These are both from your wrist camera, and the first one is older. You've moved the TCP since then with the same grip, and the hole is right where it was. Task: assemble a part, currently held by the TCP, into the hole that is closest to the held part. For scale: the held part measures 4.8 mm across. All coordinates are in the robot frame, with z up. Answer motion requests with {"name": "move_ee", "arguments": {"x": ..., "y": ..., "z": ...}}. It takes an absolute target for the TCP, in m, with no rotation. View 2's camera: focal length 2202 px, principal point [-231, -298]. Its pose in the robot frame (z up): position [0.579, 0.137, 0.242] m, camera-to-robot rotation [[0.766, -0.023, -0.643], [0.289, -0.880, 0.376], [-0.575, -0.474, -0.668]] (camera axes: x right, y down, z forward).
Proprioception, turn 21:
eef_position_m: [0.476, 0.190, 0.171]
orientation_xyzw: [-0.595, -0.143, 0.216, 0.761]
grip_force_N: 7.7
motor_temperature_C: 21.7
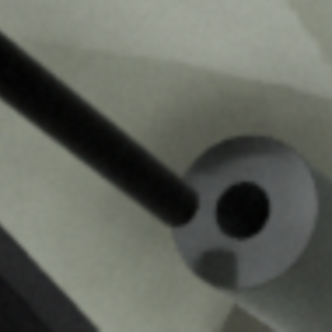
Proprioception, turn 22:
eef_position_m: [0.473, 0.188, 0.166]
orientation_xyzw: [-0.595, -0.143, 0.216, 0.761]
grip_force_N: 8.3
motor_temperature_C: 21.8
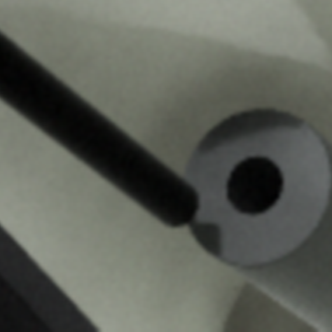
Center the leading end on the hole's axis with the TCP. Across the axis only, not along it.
{"name": "move_ee", "arguments": {"x": 0.478, "y": 0.193, "z": 0.166}}
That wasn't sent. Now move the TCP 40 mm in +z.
{"name": "move_ee", "arguments": {"x": 0.473, "y": 0.188, "z": 0.206}}
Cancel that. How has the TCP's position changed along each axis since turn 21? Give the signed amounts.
[-0.003, -0.002, -0.005]
